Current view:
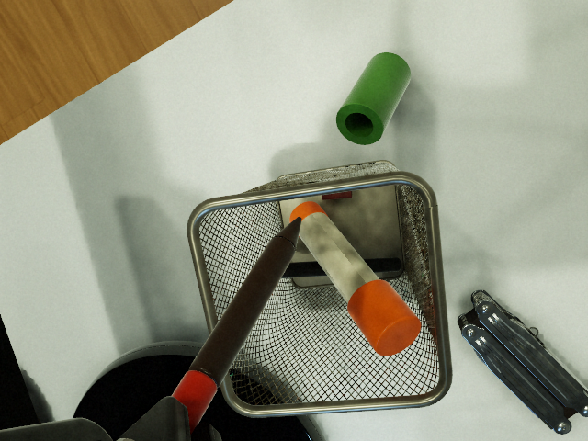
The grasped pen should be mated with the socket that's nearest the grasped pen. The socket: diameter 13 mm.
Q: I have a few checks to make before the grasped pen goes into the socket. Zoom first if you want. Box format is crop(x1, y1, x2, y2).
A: crop(190, 70, 430, 310)
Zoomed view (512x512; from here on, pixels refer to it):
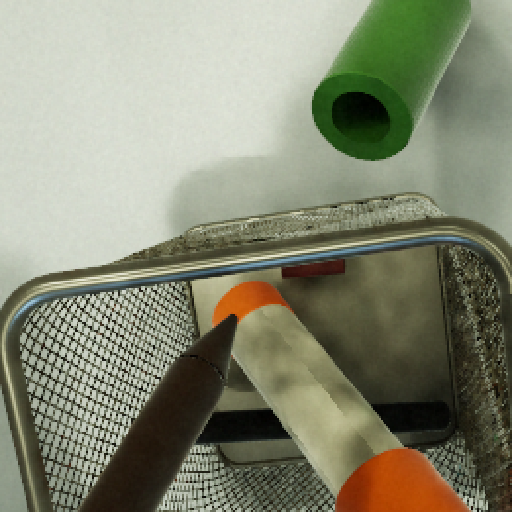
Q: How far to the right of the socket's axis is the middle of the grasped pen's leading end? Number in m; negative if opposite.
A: -0.0022
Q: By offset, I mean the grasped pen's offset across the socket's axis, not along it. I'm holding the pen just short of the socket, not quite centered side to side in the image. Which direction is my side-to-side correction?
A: Rightward.
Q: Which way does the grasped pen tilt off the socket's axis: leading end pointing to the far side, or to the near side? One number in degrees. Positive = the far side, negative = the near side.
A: 6
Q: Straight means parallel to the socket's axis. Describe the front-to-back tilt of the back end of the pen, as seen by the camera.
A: Leaning toward the camera
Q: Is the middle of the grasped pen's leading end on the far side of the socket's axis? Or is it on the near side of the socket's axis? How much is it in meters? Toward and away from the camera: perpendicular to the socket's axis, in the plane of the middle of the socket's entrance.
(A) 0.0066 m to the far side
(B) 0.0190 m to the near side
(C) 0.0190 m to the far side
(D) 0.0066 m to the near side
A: A
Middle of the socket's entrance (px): (360, 118)
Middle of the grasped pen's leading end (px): (233, 317)
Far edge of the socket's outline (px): (348, 138)
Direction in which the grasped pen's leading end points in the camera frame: [0.38, -0.63, 0.68]
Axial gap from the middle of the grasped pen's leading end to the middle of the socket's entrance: 0.0560 m
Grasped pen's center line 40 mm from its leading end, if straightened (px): (133, 490)
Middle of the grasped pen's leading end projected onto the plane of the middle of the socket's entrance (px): (339, 133)
